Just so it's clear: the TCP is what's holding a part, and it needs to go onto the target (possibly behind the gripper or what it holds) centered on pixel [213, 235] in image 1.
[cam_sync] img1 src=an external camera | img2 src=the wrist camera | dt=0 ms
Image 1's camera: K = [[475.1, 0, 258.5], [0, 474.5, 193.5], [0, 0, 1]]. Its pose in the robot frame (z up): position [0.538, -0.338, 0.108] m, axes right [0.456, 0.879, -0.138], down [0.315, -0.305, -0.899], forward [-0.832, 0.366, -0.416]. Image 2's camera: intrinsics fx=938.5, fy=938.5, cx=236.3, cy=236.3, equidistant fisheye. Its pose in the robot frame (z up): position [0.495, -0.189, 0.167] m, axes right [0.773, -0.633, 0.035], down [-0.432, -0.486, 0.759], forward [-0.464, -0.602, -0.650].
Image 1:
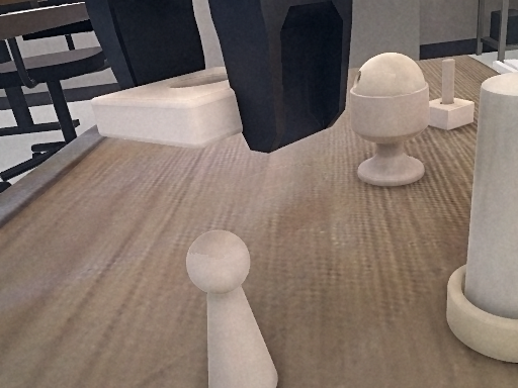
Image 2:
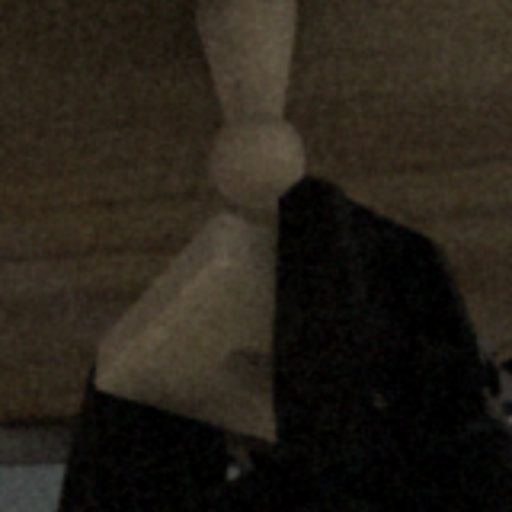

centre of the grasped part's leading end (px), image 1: [211, 118]
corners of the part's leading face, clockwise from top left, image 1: [96, 137], [220, 98], [327, 100], [199, 151]
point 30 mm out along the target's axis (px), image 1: [193, 142]
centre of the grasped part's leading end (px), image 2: [271, 322]
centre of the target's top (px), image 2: [259, 192]
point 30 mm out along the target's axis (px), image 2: [267, 314]
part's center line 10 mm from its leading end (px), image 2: [271, 372]
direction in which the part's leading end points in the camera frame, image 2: [0.02, -0.77, 0.63]
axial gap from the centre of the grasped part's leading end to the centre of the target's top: 36.4 mm
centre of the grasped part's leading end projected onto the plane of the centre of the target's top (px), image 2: [260, 169]
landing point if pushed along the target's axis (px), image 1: [233, 234]
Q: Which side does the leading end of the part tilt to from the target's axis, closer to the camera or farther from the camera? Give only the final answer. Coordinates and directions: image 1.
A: closer
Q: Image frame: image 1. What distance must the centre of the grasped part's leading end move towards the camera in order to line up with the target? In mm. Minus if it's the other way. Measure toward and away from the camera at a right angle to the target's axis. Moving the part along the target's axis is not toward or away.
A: -2.5
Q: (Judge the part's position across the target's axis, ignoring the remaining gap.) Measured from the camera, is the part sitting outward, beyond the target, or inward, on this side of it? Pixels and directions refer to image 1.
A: Inward
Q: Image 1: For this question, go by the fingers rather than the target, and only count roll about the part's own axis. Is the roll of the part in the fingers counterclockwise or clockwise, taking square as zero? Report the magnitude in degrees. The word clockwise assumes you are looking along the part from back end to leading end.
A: 6° counterclockwise
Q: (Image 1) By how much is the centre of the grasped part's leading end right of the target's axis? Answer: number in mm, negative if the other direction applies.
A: 6.1
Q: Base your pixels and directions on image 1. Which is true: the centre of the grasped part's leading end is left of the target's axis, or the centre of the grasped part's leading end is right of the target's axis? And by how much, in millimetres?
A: 6.1 mm right
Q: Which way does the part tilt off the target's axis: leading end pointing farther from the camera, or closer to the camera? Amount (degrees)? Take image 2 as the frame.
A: 1° closer
